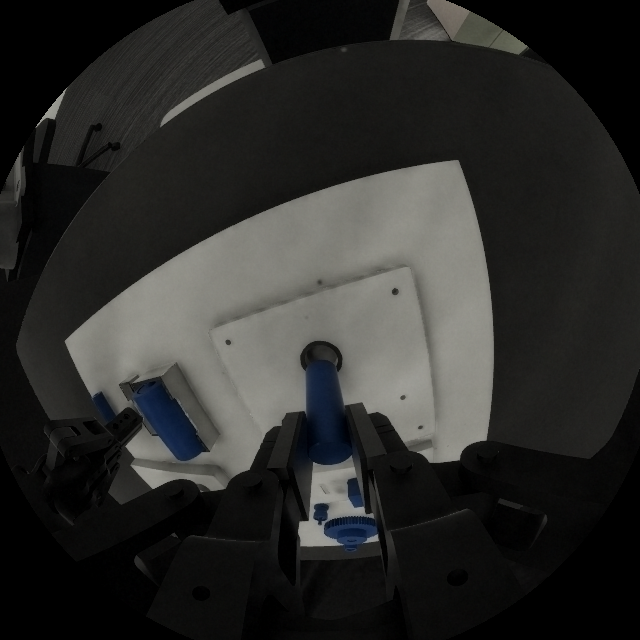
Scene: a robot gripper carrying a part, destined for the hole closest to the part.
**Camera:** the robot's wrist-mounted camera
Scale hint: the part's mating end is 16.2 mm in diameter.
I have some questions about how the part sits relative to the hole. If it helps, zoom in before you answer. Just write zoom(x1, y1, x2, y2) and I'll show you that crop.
zoom(190, 280, 380, 470)
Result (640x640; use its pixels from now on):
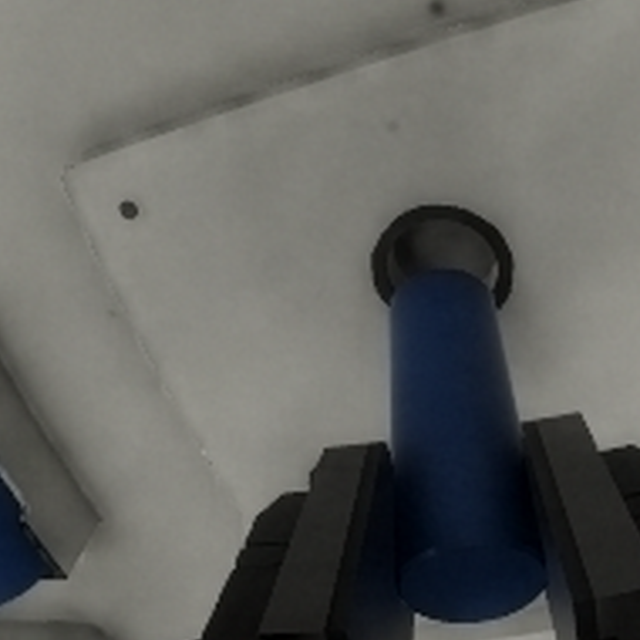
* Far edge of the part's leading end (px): [435, 351]

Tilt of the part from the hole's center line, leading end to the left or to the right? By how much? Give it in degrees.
Left, 9°

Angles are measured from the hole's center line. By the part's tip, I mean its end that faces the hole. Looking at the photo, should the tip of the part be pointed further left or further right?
It should be pointed further right.
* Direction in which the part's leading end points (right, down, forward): [-0.06, -0.41, 0.91]
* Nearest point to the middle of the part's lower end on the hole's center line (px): [439, 284]
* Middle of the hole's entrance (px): [441, 270]

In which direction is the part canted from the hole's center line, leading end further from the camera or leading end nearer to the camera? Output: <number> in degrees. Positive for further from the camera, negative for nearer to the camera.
-5

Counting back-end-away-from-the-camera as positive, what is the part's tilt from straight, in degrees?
5 degrees

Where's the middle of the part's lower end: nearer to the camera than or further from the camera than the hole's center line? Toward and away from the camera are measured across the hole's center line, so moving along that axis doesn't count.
Further
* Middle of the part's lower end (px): [441, 310]
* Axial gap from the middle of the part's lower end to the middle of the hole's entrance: 4.3 mm
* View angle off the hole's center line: 28°
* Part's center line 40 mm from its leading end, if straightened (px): [415, 494]
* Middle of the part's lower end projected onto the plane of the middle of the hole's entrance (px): [443, 296]
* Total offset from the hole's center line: 4.6 mm
